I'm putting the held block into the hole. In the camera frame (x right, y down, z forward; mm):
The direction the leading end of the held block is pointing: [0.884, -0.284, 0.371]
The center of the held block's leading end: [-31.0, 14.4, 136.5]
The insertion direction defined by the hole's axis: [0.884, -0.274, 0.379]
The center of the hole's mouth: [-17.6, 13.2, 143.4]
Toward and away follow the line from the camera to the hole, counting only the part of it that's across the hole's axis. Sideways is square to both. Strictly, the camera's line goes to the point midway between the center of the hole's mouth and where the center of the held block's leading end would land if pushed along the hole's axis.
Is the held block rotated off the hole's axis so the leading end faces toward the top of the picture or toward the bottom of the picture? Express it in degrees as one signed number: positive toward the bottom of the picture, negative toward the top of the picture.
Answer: -0.5

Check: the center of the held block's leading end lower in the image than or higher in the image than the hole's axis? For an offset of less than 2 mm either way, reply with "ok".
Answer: Higher

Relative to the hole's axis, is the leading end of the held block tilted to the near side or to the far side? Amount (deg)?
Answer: Near side, 0.6°

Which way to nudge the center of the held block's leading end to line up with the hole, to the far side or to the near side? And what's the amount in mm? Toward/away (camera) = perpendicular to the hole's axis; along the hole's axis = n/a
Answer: Far side, 1.6 mm
